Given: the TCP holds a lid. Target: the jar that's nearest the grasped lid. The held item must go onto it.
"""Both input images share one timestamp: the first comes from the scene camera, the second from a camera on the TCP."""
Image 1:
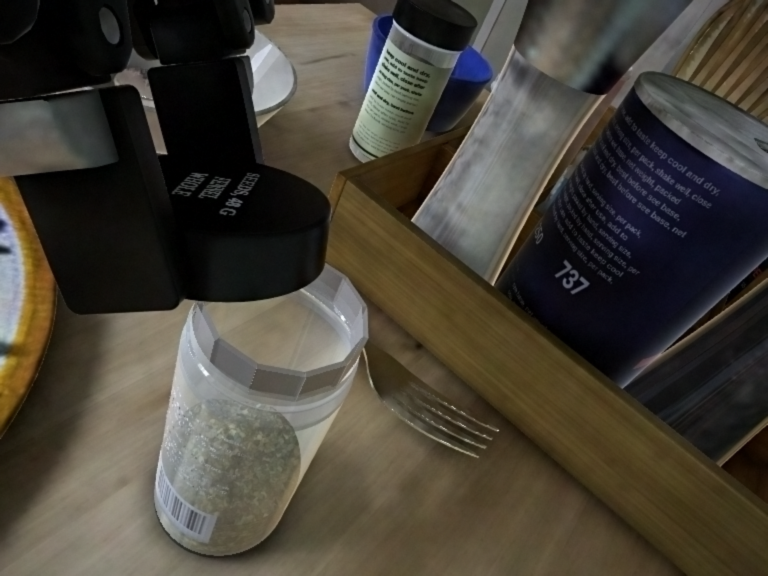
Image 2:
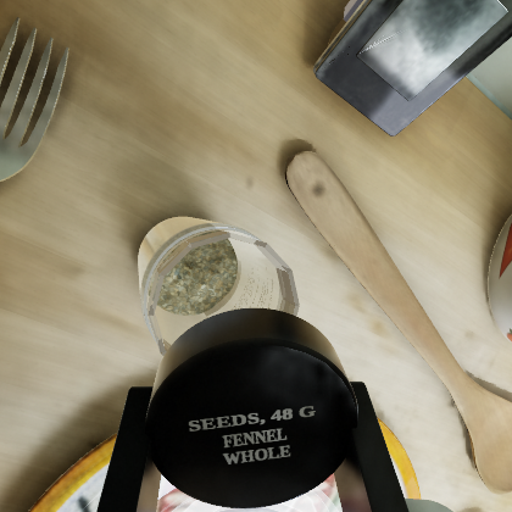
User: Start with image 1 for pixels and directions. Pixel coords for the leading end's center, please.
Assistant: (217,247)

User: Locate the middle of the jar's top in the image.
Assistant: (288,304)

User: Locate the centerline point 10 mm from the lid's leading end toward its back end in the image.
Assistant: (219,204)

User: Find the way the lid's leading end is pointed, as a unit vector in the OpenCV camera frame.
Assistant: [-0.19, 0.87, 0.46]

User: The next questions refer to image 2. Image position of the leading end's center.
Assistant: (250,392)

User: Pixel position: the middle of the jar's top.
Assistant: (229,310)

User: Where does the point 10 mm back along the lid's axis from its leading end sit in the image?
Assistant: (253,421)

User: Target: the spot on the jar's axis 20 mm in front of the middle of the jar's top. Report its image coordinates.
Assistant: (250,333)

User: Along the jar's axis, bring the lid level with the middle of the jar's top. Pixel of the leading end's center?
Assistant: (238,373)

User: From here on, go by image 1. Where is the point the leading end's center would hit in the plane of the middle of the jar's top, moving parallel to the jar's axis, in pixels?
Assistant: (209,282)

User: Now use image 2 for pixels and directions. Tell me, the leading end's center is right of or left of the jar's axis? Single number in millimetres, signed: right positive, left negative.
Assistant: 2.6

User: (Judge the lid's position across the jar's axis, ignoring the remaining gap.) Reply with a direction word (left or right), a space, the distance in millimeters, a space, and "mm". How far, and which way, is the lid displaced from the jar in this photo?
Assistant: right 2.6 mm

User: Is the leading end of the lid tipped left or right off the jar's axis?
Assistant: right

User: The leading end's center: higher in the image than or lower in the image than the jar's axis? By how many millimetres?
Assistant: lower, 18.5 mm

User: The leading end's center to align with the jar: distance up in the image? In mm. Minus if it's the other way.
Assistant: 18.5

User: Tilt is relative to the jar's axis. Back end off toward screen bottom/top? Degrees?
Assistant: Toward screen bottom, 11.4°

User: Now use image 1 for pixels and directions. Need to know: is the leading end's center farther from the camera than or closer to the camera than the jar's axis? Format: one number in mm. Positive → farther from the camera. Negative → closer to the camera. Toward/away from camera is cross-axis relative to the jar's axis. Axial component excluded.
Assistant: 0.4

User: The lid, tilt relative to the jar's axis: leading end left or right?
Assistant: right

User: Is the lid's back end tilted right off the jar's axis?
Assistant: no

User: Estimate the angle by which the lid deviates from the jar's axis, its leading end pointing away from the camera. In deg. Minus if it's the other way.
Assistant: -15.1

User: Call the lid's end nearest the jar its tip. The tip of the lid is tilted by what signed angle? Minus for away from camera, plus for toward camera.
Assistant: +15.1°
